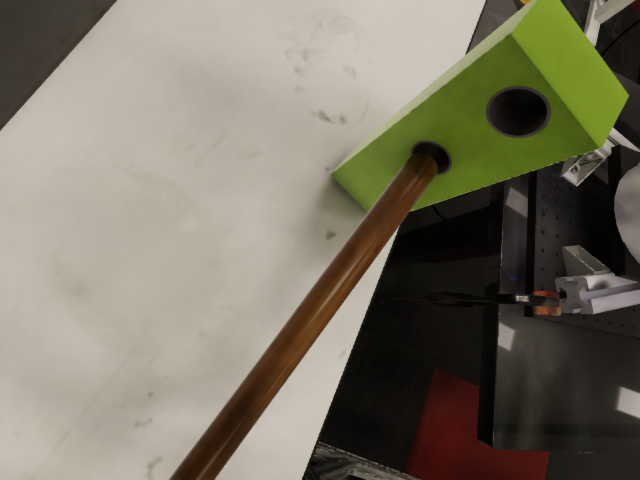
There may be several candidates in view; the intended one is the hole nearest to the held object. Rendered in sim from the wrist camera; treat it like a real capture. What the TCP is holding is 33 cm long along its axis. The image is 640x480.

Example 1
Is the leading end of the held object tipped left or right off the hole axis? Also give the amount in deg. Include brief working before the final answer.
Leading end at [424, 164]
50 mm back along its center line: [372, 233]
If it were straight, that would be at [369, 234]
The difference has a component of 1.3 px right
At about 2.19 px/mm, that's 1.3 / 2.19 = 0.6 mm
Its back end leans asin(0.6 / 50) = 1° that way, so its leading end points left
=> 1° left

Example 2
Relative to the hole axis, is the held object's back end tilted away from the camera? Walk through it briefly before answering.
If it were straight, the held object would be seen about 51° from end-on
It's seen about 47° from end-on
Its back end leans 51 - 47 = 4° toward the camera, so its leading end points away from the camera
=> No
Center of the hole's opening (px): [430, 158]
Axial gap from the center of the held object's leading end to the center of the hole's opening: 5.1 mm
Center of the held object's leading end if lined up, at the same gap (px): [425, 165]
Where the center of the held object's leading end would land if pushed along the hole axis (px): [429, 157]
